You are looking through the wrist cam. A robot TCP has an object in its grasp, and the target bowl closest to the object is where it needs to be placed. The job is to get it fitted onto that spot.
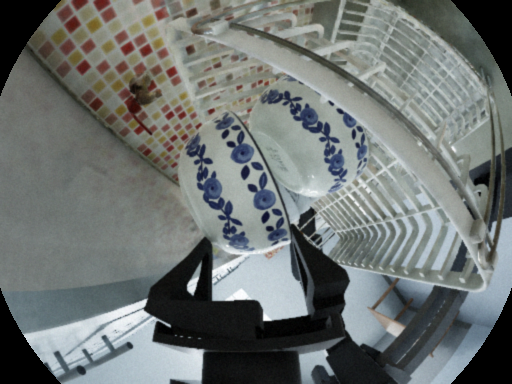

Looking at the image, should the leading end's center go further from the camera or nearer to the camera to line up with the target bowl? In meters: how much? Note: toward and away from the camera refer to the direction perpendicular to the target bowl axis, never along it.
Hard to tell from this view: probably between 0.0040 m nearer and 0.0110 m further. A closer look or another angle would help.
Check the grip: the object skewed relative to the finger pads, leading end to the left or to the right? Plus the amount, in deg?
right, 70 degrees
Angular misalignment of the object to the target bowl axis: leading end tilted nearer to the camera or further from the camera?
nearer
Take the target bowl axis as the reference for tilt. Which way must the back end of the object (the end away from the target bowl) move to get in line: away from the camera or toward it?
Toward it
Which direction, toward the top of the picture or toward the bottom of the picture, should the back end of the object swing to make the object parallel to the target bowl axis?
down
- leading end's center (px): (255, 178)
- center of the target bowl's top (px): (274, 162)
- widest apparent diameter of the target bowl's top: 82 px
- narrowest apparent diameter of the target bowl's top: 26 px
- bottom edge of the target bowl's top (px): (299, 194)
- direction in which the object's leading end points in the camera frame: [0.90, -0.43, 0.12]
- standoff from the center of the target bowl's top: 0.0281 m
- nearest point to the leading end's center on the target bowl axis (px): (255, 177)
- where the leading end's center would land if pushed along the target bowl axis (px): (275, 162)
